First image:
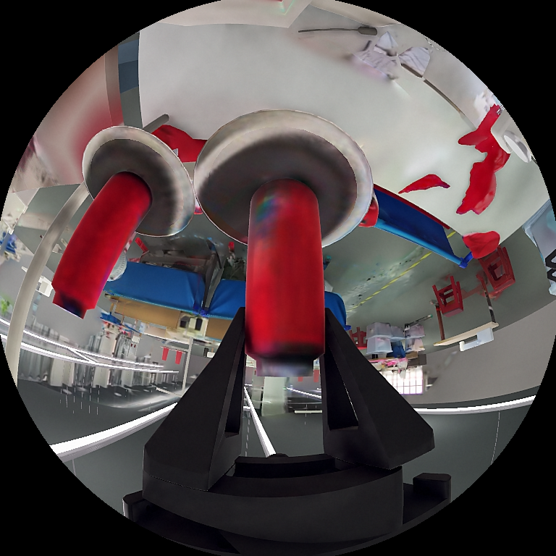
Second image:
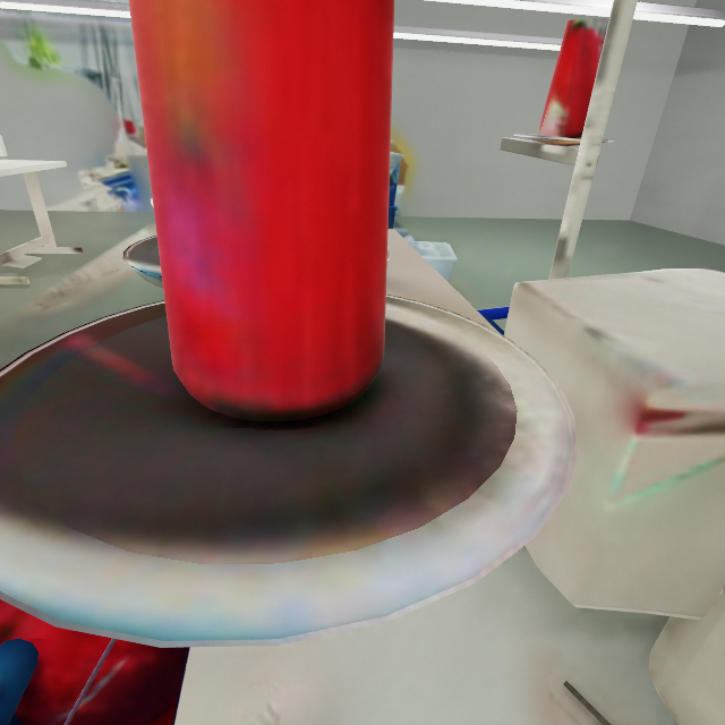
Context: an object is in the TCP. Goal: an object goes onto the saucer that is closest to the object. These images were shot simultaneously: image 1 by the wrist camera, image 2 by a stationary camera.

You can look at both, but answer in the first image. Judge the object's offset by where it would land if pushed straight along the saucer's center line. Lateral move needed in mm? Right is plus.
-2.6 mm

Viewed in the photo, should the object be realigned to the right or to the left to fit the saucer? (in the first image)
Left

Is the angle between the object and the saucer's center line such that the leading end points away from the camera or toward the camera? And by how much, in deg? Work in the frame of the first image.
0°

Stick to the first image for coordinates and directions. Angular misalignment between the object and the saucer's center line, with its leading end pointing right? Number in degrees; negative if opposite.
-4

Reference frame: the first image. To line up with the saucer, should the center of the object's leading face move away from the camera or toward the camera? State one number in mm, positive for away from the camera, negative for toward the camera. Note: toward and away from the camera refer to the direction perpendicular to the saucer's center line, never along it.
-1.1

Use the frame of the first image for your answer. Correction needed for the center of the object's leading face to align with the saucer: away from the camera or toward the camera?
Toward

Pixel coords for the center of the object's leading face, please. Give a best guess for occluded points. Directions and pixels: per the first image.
(284, 203)

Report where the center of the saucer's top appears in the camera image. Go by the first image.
(281, 198)

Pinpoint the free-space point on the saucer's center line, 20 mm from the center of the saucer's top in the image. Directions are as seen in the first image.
(279, 217)

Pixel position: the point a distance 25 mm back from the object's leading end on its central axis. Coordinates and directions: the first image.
(284, 229)

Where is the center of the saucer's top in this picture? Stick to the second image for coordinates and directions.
(286, 372)

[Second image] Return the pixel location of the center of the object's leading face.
(282, 362)

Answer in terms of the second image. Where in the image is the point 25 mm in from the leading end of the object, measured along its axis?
(278, 258)

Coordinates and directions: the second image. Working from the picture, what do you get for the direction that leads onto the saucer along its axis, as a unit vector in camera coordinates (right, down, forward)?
[-0.04, 0.89, 0.46]

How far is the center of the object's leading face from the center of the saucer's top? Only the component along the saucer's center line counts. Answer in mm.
4.3 mm

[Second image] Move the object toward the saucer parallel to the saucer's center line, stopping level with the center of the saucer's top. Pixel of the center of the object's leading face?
(283, 378)

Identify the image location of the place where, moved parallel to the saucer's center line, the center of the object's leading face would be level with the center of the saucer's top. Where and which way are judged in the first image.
(284, 200)

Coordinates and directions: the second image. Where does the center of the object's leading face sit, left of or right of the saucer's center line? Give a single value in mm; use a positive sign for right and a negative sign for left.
-0.8

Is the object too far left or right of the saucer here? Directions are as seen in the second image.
left
